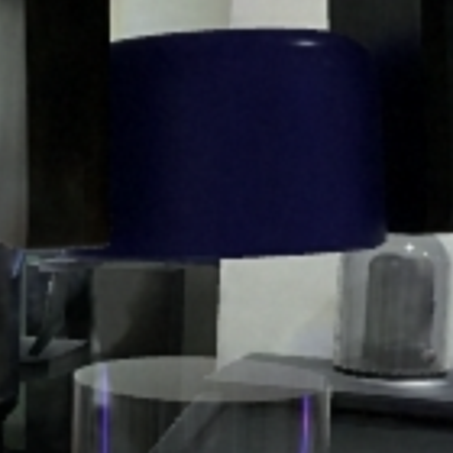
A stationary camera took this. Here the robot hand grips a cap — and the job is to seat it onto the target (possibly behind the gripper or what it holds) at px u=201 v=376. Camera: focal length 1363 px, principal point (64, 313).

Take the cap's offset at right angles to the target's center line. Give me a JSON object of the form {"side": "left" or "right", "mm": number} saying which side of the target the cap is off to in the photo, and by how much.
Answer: {"side": "right", "mm": 1.6}
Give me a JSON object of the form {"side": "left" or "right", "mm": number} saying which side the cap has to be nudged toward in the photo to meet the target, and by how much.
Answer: {"side": "left", "mm": 1.6}
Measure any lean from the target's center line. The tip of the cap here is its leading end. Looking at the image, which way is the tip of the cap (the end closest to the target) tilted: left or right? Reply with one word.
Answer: right
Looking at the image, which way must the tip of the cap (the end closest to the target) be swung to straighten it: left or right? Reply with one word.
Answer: left
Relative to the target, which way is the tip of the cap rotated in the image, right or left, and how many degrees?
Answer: Right, 4 degrees
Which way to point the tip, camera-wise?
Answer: Away from the camera.
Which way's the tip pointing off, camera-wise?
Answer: Toward the camera.
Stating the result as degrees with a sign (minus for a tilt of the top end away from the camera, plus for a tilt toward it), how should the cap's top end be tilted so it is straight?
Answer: +2°
